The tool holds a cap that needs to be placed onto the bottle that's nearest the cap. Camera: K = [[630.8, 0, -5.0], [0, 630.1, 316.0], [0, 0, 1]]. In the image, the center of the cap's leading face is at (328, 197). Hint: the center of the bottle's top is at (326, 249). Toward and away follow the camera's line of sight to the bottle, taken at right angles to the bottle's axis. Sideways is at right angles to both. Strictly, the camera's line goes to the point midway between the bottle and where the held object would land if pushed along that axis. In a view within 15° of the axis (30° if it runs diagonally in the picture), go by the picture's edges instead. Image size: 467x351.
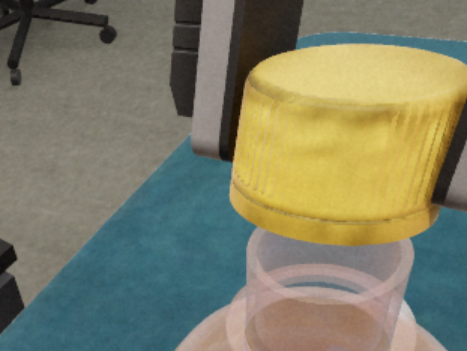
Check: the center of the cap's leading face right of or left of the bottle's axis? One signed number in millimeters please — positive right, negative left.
-0.8
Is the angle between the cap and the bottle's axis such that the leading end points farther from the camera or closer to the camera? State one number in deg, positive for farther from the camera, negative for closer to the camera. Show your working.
If it were straight, the cap would be seen about 51° from end-on
It's seen about 64° from end-on
Its top leans 64 - 51 = 13° farther from the camera, so its leading end points closer to the camera
Answer: -13
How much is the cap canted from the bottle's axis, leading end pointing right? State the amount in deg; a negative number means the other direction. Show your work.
Leading end at (328, 197)
20 mm back along its center line: (356, 71)
If it were straight, that would be at (344, 85)
The difference has a component of 10.2 px right
At about 7.98 px/mm, that's 10.2 / 7.98 = 1.3 mm
Its top leans asin(1.3 / 20) = 4° that way, so its leading end points left
Answer: -4
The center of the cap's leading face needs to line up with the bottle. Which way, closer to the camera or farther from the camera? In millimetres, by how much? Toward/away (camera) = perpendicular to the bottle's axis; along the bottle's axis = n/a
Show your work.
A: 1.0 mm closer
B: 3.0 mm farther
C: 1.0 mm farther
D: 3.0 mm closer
Leading end at (328, 197), bottle at (326, 249)
Gap along the axis ≈ 8.7 mm
Pushed straight on, it lands at (323, 237)
Its miss has a component of 12.2 px farther from the camera
Scale that way ≈ 4.03 px/mm
Offset = 12.2 / 4.03 = 3.0 mm
Answer: D
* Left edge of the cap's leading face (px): (230, 188)
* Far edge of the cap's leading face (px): (332, 160)
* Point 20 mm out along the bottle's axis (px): (341, 150)
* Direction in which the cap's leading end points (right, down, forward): [0.11, 0.80, 0.59]
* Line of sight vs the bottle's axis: 47°
